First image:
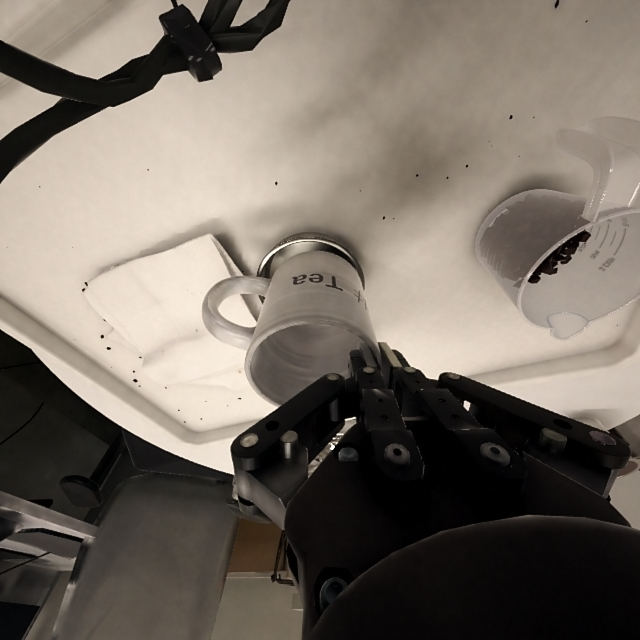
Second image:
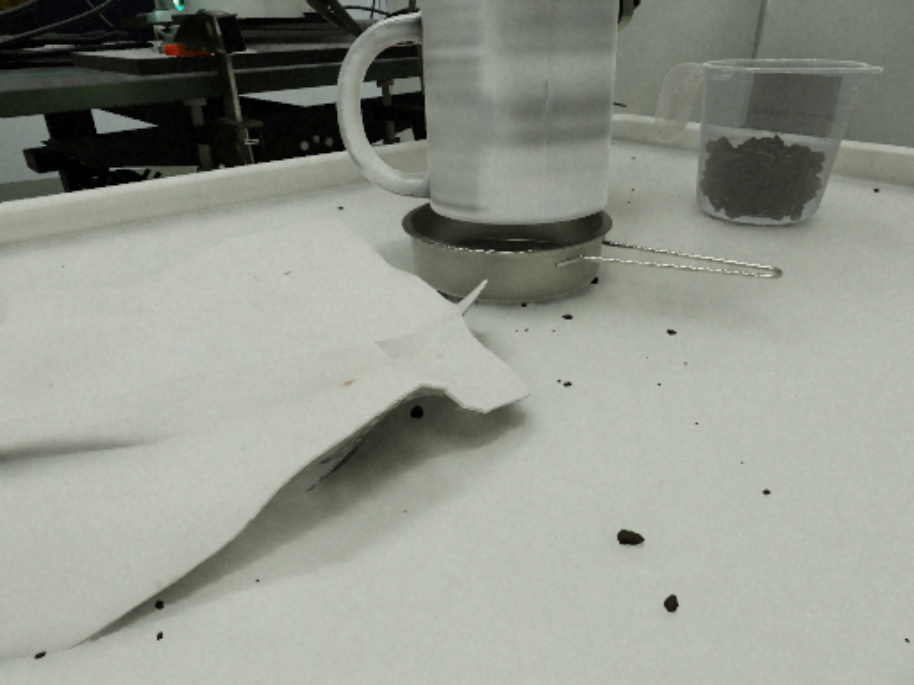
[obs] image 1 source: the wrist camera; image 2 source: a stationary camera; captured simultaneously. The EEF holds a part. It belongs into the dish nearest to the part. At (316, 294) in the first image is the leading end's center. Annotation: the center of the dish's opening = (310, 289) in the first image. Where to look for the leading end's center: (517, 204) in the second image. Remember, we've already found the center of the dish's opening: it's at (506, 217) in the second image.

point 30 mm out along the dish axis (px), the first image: (309, 309)
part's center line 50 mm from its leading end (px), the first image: (315, 328)
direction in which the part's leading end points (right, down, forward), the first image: [0.00, -0.59, 0.81]
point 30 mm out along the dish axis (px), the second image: (506, 152)
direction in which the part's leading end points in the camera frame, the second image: [0.03, 0.91, 0.40]
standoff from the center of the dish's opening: 5.7 mm
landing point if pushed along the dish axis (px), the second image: (517, 216)
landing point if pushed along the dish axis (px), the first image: (316, 290)
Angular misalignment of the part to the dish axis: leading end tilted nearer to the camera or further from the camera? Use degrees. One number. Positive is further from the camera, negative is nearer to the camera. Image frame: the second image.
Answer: -3
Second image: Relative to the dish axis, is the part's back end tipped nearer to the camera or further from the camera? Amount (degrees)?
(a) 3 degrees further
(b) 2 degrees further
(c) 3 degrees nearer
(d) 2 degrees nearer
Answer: a
